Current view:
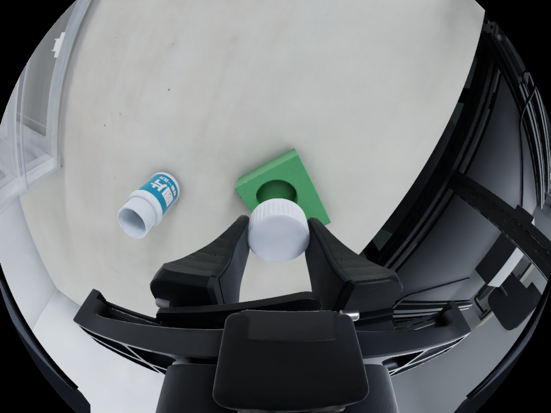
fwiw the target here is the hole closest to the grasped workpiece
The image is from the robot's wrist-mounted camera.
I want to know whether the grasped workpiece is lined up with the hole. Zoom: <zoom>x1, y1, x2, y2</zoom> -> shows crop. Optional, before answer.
<zoom>230, 150, 370, 290</zoom>
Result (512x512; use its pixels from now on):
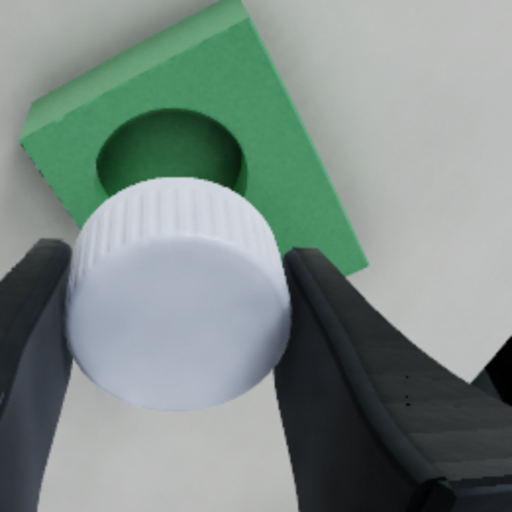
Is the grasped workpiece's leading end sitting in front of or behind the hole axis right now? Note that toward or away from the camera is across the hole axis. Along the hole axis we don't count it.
in front
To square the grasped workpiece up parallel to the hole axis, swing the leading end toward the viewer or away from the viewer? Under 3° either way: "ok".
ok
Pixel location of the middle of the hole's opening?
[171, 180]
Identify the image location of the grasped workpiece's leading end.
[175, 268]
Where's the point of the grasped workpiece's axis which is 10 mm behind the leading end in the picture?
[177, 302]
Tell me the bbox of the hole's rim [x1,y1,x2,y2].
[93, 108, 247, 245]
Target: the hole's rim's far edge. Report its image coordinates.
[176, 245]
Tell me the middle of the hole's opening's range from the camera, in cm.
17.5 cm
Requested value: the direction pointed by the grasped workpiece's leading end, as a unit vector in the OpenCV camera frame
[-0.02, -0.48, 0.88]
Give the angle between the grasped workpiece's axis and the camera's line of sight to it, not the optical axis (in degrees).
33.5
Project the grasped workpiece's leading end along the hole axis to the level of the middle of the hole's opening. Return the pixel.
[164, 141]
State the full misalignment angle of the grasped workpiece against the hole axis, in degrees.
1.6
